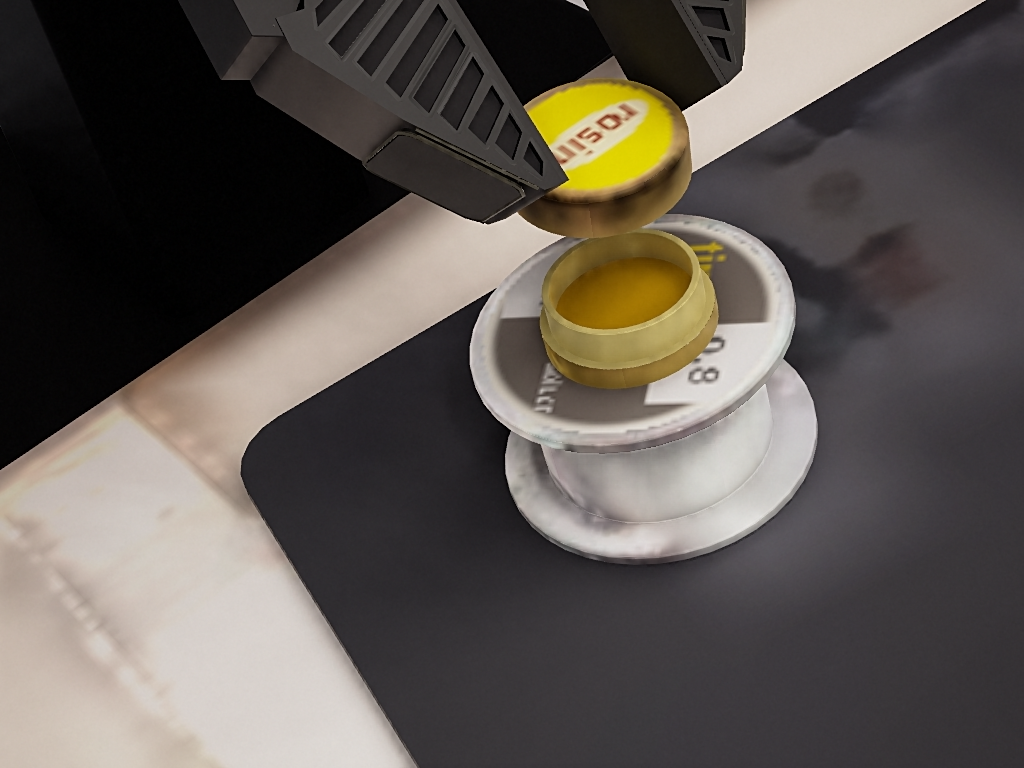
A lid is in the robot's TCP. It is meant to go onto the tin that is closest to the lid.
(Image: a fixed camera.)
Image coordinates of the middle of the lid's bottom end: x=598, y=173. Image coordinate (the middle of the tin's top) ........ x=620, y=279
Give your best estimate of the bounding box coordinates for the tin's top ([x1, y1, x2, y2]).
[541, 227, 699, 333]
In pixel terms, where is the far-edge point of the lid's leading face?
x=584, y=114
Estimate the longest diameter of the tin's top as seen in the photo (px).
161 px
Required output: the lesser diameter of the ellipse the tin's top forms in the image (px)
102 px
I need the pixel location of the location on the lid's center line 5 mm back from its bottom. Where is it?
x=594, y=149
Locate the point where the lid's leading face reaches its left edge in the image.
x=505, y=190
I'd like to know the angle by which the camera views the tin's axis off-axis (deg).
50°
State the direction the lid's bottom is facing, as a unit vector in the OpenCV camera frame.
[0.13, 0.68, 0.73]
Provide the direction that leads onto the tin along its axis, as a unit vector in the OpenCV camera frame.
[0.21, 0.72, 0.66]
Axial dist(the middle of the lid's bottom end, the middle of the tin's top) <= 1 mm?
no
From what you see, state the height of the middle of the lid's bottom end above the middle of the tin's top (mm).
22.0 mm
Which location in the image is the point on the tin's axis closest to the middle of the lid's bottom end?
x=595, y=175
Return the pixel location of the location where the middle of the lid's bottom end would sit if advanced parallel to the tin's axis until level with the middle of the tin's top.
x=622, y=276
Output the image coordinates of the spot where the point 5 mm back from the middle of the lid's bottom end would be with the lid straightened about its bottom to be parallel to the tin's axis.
x=592, y=148
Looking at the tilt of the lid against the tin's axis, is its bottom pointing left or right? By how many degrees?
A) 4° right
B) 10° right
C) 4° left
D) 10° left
C
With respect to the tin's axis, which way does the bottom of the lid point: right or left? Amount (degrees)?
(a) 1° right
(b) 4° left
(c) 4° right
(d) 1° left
b
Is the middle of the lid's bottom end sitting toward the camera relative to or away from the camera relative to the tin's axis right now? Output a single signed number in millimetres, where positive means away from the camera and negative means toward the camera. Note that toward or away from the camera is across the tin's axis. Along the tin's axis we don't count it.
0.5
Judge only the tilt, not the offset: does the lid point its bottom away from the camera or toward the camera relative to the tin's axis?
away
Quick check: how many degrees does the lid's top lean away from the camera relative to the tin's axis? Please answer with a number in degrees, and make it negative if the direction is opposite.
-5
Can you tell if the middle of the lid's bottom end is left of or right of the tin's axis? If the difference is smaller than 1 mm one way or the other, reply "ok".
ok
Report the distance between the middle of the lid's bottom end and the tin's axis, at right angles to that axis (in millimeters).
0.7 mm
